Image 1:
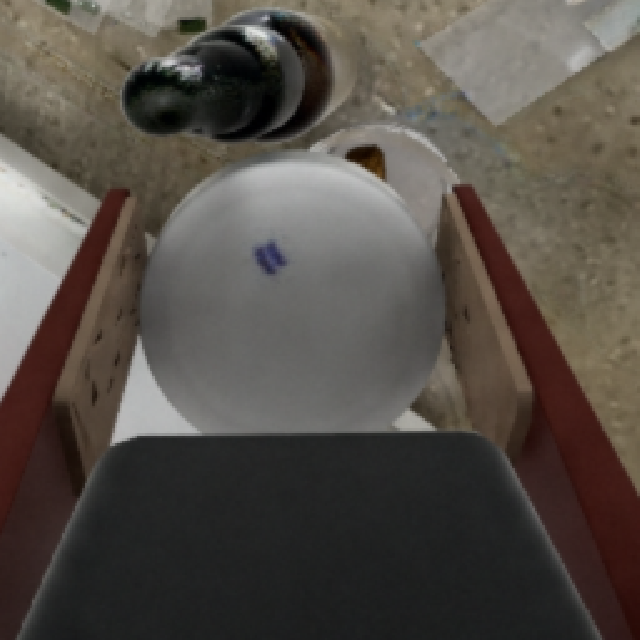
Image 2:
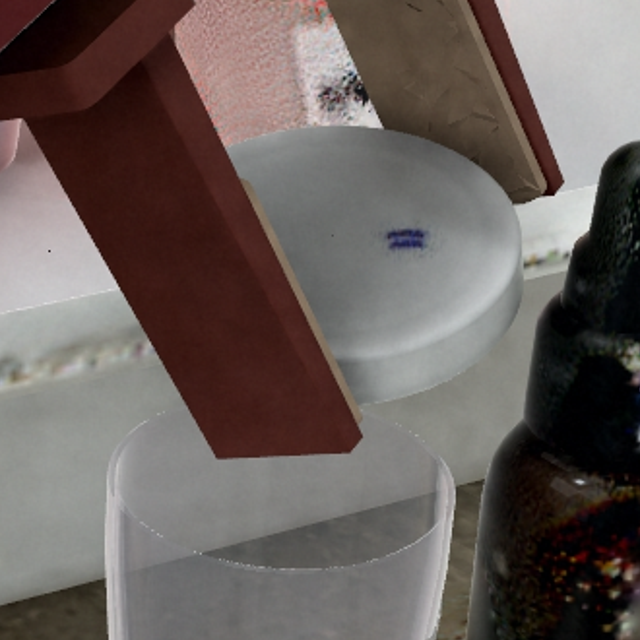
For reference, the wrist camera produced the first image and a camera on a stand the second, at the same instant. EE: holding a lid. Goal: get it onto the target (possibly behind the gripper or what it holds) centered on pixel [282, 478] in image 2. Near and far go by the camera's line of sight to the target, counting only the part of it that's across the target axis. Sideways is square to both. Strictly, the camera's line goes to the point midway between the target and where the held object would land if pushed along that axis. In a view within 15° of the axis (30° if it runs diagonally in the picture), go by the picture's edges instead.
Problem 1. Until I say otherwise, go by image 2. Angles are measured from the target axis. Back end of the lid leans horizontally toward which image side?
Left
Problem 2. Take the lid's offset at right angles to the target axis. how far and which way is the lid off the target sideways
4.8 mm right
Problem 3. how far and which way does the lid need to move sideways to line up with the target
4.8 mm left
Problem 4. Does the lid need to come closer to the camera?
Yes.
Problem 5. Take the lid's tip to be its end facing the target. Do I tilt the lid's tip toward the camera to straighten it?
Yes.
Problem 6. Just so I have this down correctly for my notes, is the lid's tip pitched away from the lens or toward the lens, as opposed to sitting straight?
Away
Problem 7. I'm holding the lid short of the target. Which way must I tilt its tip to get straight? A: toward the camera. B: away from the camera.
A
